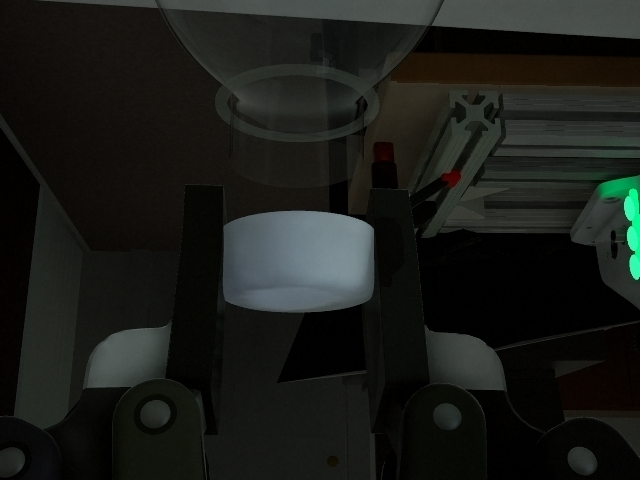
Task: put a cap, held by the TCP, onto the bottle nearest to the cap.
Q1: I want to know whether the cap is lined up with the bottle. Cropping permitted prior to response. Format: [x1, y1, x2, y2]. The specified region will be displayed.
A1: [150, 80, 430, 360]
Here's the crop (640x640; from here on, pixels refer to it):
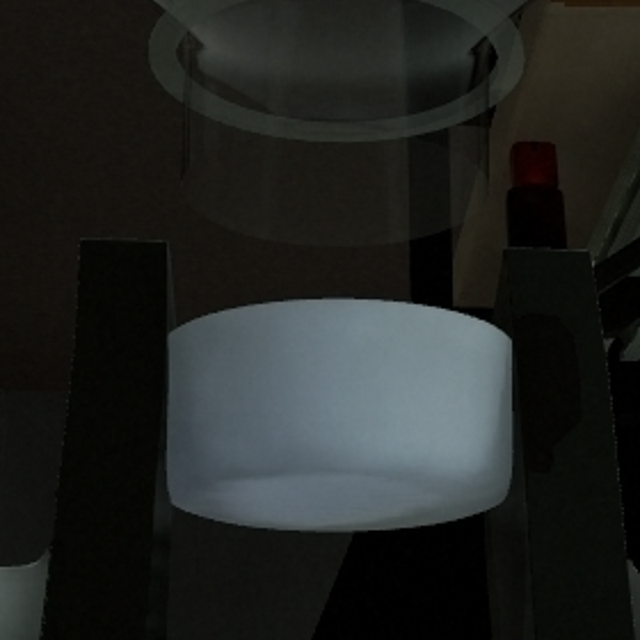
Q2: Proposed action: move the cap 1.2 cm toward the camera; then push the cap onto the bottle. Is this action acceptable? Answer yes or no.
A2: Yes. It's already straight, so go ahead.
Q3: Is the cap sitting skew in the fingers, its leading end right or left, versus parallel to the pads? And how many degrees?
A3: 1° left
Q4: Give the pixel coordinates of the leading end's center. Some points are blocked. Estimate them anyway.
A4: [337, 354]
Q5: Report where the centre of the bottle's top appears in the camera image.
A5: [335, 192]
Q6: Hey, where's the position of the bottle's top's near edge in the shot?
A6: [336, 127]
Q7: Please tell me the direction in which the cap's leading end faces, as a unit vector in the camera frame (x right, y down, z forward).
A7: [-0.01, -0.96, 0.28]
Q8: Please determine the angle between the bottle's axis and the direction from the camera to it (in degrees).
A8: 68
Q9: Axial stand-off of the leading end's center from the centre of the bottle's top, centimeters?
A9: 0.9 cm
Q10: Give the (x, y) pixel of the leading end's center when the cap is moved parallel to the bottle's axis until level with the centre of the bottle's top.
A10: [338, 251]
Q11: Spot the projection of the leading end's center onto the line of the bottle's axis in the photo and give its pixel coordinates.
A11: [334, 303]
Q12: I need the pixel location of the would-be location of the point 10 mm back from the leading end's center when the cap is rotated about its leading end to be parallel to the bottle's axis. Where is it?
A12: [335, 479]
